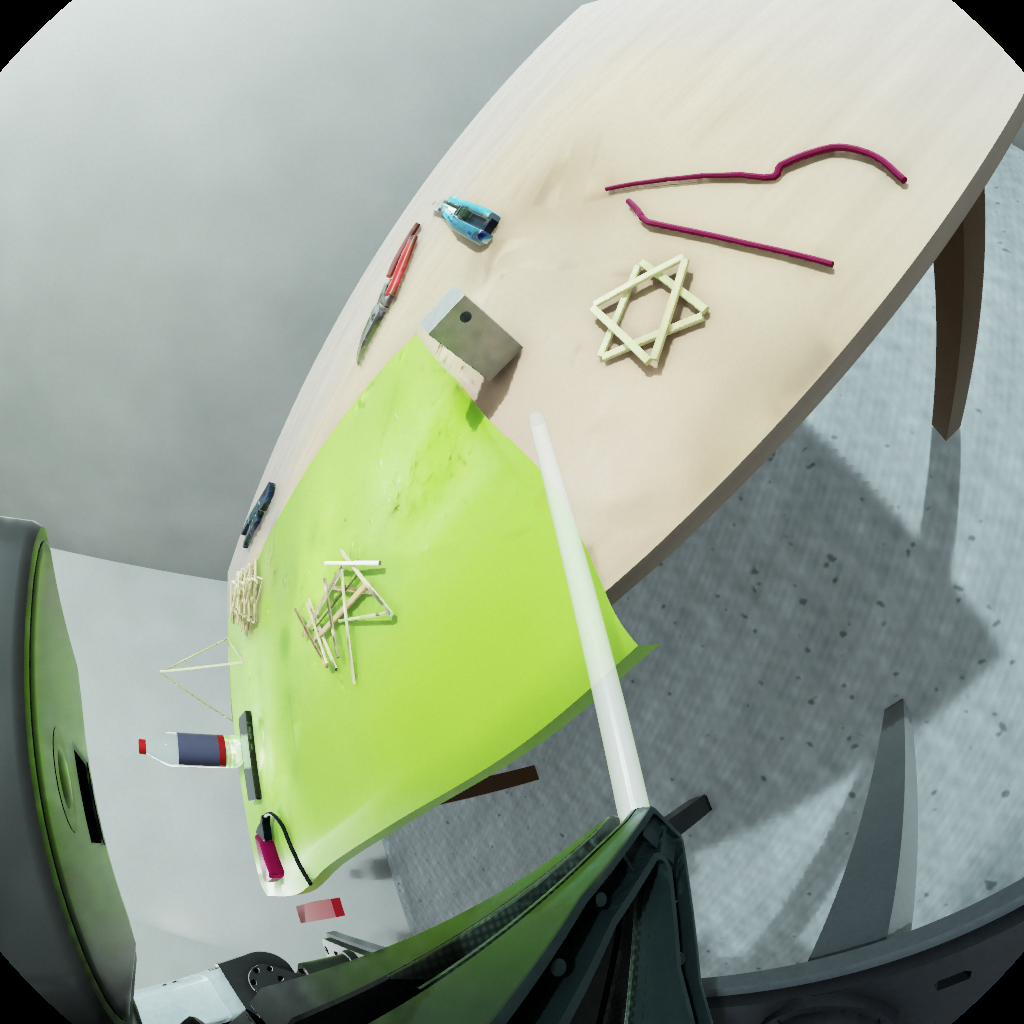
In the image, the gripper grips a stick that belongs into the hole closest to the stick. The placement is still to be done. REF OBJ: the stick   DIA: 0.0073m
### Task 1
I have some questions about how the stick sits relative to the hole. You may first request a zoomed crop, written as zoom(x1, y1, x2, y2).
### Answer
zoom(420, 250, 640, 470)
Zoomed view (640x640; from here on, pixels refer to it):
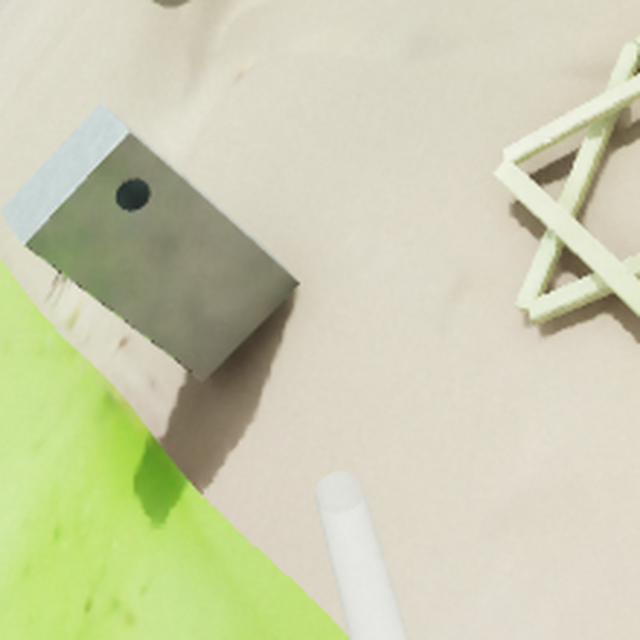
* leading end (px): x=338, y=493
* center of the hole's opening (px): x=133, y=195
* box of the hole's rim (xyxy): [115, 178, 150, 211]
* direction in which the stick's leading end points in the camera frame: [-0.11, -0.69, 0.71]
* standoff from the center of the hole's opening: 127.5 mm
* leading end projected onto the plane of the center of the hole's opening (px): x=89, y=179

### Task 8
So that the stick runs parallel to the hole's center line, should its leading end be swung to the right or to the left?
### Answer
left

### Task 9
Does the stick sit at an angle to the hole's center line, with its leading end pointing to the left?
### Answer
no

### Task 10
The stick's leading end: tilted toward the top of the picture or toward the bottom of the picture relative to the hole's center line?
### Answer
down

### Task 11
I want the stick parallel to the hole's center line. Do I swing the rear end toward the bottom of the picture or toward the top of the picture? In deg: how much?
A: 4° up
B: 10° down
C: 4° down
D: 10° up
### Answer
C

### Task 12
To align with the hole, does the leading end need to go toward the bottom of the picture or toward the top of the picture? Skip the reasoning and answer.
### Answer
down

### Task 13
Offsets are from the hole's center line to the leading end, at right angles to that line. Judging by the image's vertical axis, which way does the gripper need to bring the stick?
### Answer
Down

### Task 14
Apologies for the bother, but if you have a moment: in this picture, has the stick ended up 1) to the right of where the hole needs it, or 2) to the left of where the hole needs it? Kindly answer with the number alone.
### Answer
2

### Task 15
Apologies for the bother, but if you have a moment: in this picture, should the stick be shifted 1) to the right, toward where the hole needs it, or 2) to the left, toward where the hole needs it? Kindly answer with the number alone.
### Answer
1
